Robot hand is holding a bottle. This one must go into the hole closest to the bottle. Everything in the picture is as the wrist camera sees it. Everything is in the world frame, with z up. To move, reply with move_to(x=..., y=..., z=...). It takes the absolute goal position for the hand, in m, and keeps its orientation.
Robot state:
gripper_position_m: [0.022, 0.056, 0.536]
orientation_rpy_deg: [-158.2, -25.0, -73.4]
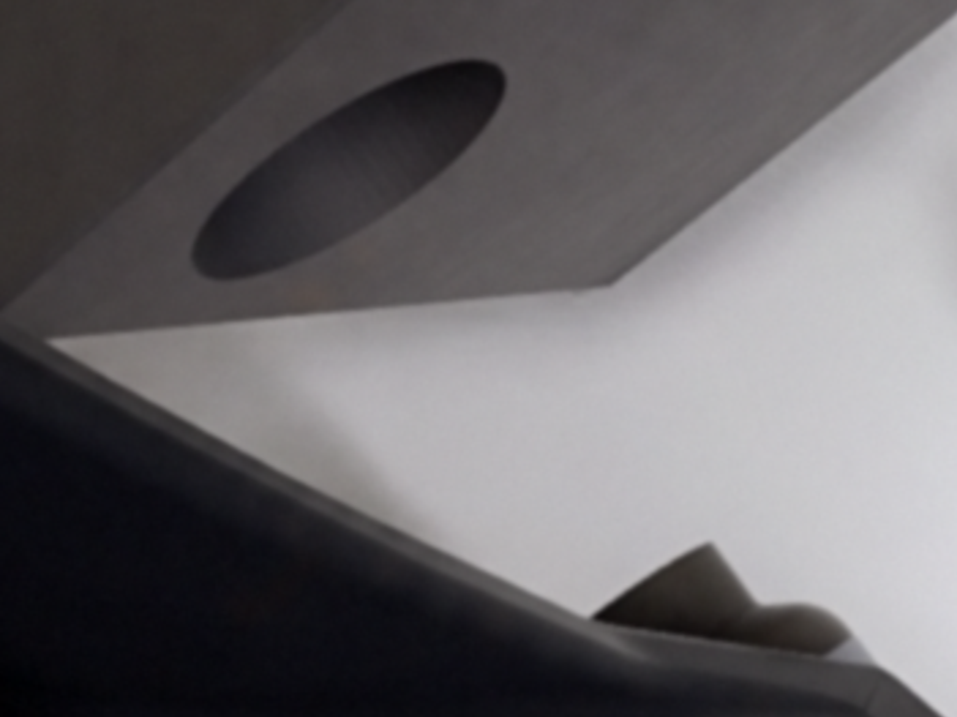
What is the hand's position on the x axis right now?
0.022 m
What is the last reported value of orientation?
[-158.2, -25.0, -73.4]
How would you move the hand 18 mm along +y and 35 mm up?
move_to(x=0.022, y=0.074, z=0.571)
